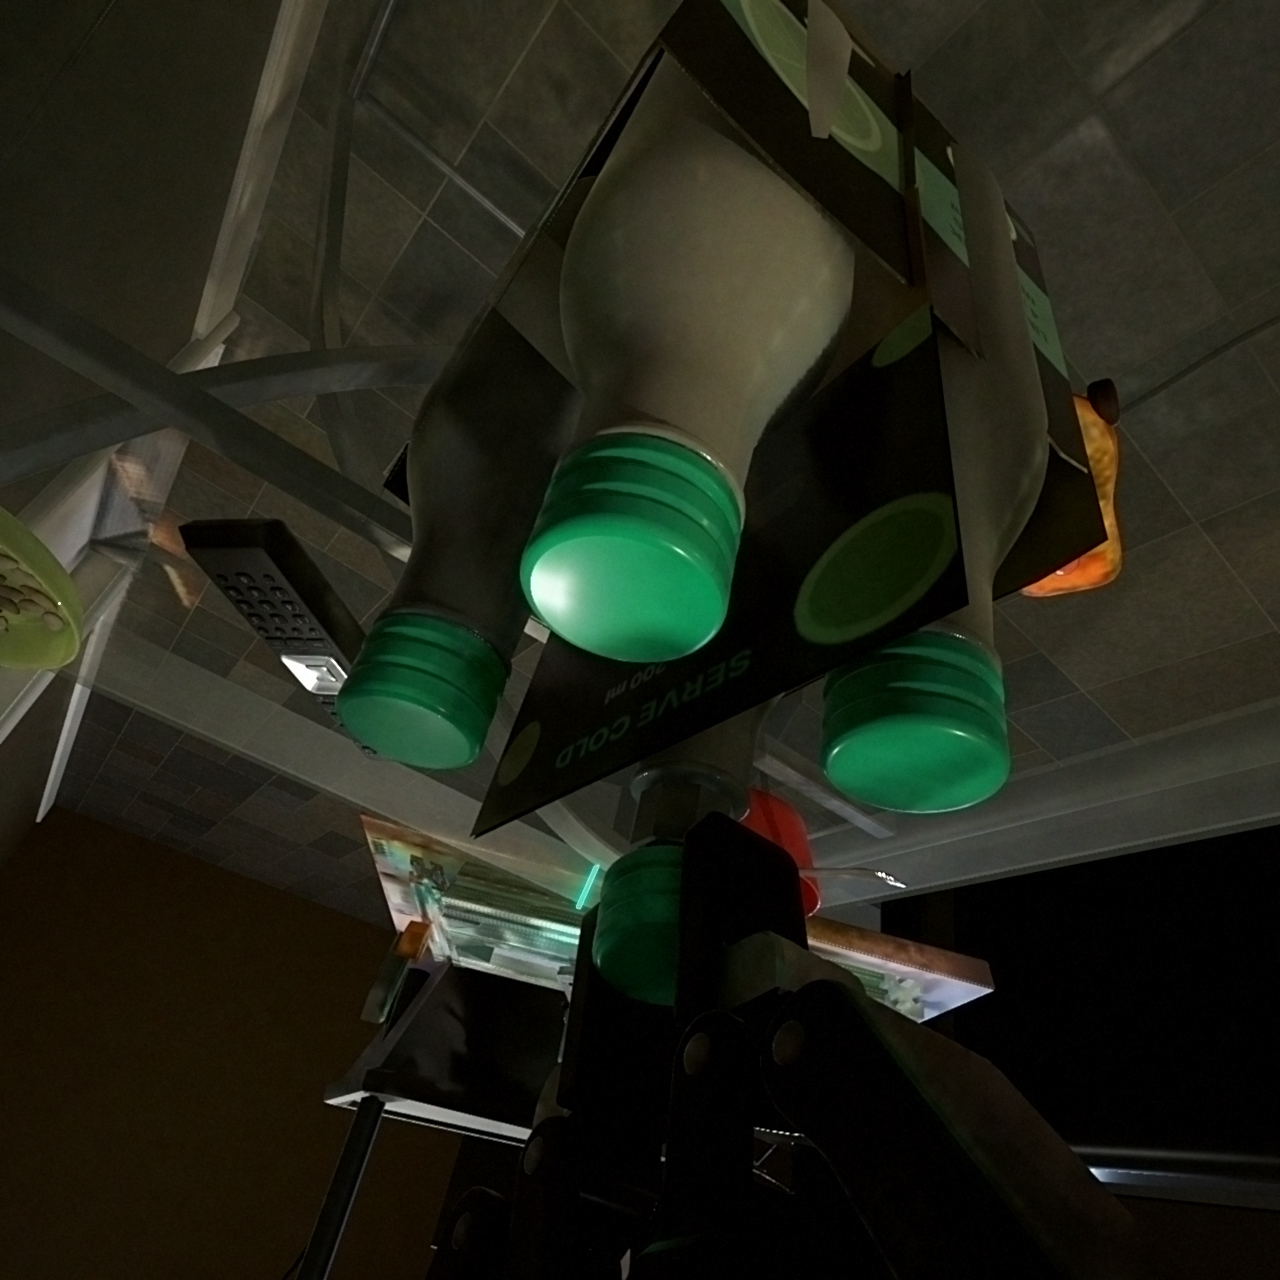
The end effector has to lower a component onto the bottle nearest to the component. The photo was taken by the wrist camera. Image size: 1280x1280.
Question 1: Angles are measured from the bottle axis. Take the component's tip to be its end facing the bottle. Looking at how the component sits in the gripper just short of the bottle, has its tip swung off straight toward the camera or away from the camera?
Its tip has swung 17° away from the camera.
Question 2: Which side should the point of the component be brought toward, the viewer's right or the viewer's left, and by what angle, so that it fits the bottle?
The viewer's right, 5°
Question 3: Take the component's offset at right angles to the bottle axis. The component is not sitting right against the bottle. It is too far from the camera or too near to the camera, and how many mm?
Too near to the camera, by 9.4 mm.
